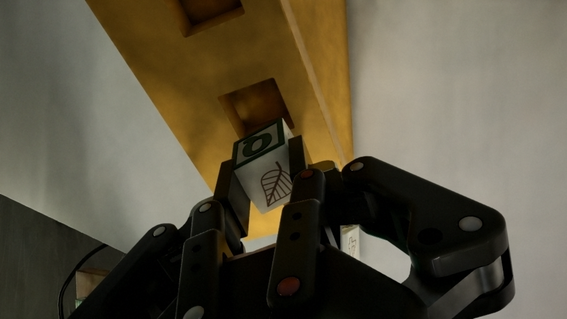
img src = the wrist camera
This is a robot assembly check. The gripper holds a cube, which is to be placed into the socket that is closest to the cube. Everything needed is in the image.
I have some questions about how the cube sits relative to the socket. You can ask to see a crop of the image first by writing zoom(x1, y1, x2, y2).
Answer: zoom(180, 50, 370, 240)
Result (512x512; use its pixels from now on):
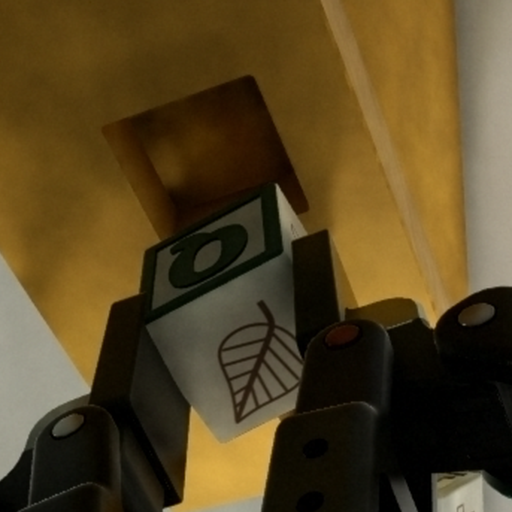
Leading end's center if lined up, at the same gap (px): (201, 210)

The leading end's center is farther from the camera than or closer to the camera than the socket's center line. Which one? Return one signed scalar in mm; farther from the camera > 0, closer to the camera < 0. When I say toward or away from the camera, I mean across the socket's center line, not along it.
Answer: 13.4

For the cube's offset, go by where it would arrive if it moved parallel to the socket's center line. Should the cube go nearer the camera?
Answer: Yes

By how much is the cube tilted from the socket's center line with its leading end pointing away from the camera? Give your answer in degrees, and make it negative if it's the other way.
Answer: 7.5

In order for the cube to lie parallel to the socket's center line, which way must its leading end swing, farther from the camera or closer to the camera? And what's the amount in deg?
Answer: Closer, 7.5°
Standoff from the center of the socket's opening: 15.5 mm
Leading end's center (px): (245, 272)

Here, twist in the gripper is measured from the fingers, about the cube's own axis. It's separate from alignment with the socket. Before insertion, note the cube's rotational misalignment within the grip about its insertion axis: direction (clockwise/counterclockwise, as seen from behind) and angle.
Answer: Counterclockwise, 8.8°

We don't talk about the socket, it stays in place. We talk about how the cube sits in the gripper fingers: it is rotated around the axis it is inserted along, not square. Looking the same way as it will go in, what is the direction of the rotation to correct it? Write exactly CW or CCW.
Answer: CW

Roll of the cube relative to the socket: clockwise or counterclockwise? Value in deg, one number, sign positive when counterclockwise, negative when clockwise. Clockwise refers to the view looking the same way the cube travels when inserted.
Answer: 8.0

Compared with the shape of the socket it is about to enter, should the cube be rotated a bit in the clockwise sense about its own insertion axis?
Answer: Yes
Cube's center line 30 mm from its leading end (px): (250, 354)
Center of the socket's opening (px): (207, 169)

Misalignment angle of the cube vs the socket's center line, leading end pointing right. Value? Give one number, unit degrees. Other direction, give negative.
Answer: -3.6

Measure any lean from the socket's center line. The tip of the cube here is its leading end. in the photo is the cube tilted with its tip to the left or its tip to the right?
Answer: left

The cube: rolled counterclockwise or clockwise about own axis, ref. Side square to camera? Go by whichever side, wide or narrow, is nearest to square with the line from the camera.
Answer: Counterclockwise
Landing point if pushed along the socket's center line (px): (249, 229)

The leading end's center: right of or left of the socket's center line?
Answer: Right

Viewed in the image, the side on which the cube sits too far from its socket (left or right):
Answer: Right
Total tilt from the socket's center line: 8.3°
